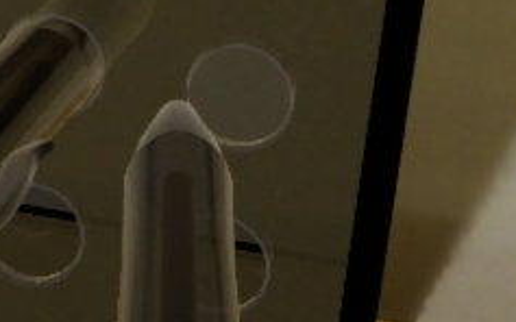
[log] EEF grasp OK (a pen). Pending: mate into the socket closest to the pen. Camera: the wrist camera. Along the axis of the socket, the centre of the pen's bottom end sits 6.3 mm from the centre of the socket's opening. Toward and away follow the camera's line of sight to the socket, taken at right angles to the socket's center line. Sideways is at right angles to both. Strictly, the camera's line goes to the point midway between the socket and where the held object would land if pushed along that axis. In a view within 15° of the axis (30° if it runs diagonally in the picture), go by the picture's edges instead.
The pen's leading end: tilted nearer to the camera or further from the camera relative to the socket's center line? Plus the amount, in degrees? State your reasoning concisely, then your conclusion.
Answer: Leading end at [177, 112]
30 mm back along its center line: [178, 246]
If it were straight, that would be at [135, 202]
The difference has a component of 25.8 px further from the camera
At about 10.27 px/mm, that's 25.8 / 10.27 = 2.5 mm
Its rear end leans asin(2.5 / 30) = 5° that way, so its leading end points nearer to the camera
So: Nearer, 5°
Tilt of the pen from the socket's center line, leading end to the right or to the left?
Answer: Left
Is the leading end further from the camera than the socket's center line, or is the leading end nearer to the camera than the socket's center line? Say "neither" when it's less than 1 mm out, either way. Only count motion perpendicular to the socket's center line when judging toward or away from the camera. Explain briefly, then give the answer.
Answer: Leading end at [177, 112], socket at [238, 97]
Gap along the axis ≈ 6.3 mm
Pushed straight in, it lands at [185, 96]
Its miss has a component of 19.7 px further from the camera
Scale that way ≈ 9.0 px/mm
Offset = 19.7 / 9.0 = 2.2 mm
So: Further
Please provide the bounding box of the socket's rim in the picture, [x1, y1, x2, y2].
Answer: [187, 48, 289, 147]
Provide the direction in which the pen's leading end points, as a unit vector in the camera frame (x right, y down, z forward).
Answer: [0.01, -0.30, 0.95]
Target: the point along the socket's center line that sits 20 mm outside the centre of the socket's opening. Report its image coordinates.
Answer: [217, 152]
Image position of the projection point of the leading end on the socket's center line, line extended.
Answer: [232, 114]
